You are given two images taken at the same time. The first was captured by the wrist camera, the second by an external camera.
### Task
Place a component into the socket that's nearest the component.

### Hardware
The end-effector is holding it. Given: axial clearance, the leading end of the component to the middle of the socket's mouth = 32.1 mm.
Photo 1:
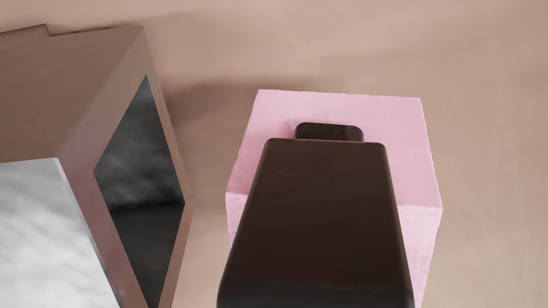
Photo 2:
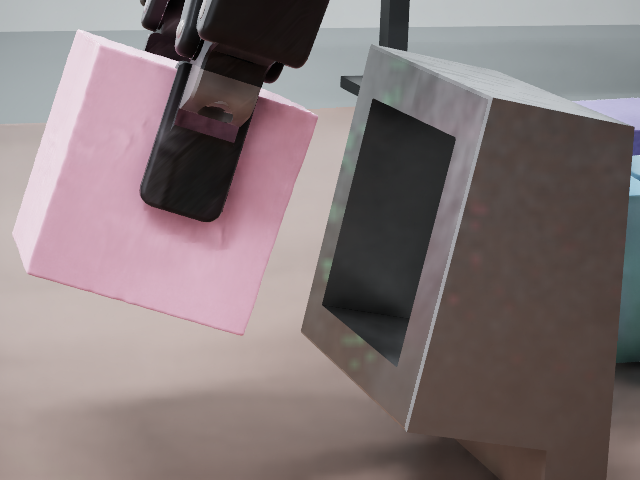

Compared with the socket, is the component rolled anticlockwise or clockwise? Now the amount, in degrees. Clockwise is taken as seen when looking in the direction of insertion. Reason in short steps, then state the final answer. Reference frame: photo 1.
Across its leading end, its midline runs from [241, 131] to [250, 259]
Matched to the socket, that would run from [241, 130] to [249, 261]
So it's rolled about 2° anticlockwise
Answer: 2° anticlockwise

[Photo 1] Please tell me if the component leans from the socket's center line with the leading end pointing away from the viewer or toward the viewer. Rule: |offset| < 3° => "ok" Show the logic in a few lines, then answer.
If it were straight, the component would be seen about 81° from end-on
It's seen about 81° from end-on
Its tail end leans 81 - 81 = 0°
Answer: ok

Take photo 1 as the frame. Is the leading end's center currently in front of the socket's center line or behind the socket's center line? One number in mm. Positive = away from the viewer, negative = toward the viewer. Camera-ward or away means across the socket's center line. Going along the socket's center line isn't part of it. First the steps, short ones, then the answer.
Photo 1: leading end at [246, 201], socket at [149, 190]
Photo 2: leading end at [262, 209], socket at [384, 226]
Let g be the gap along the axis, d the offset away from photo 1's camera, and s the offset downward in photo 1
s ≈ 7.2 mm
In photo 1 it looks 33.4 mm out along the axis: 0.95 g + 0.33 d - 0.01 s = 33.4
In photo 2 it looks 1.1 mm across the axis (down is positive): 0.68 d - 0.73 s = 1.1
Solving: g = 32.0 mm, d = 9.3 mm
Answer: 9.3

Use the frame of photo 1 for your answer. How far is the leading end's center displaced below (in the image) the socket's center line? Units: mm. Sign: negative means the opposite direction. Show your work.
Leading end at [246, 201], socket at [149, 190]
Gap along the axis ≈ 32.1 mm
Pushed straight in, it lands at [160, 210]
Its miss has a component of 20.1 px toward the bottom of the picture
Scale that way ≈ 2.79 px/mm
Offset = 20.1 / 2.79 = 7.2 mm
Answer: 7.2

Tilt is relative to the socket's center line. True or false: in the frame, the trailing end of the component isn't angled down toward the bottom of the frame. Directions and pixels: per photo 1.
False

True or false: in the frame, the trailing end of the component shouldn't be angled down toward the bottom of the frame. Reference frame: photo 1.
True
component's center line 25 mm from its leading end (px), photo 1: [315, 206]
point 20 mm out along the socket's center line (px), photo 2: [318, 215]
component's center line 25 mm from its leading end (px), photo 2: [177, 183]
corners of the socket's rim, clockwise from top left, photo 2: [373, 95], [456, 138], [397, 370], [321, 304]
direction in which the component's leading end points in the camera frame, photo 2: [0.92, 0.28, 0.27]
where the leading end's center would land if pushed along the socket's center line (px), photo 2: [367, 228]
